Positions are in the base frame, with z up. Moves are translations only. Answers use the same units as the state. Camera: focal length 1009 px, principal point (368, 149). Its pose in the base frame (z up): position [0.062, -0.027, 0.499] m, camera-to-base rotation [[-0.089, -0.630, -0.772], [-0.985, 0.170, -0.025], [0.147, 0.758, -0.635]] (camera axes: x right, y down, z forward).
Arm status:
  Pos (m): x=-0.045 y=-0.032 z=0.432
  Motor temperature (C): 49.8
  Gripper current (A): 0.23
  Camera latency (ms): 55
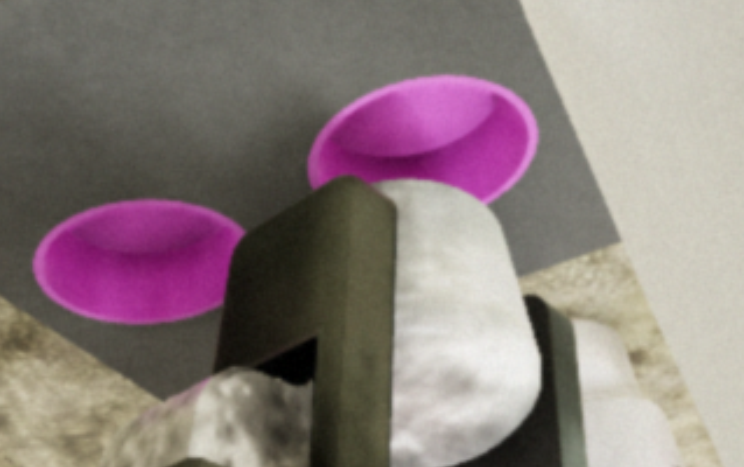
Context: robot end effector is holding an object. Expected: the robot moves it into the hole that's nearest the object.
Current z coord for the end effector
0.432

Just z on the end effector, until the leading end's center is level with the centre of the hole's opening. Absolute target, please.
x=-0.045 y=-0.032 z=0.412

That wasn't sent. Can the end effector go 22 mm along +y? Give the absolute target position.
x=-0.045 y=-0.010 z=0.432
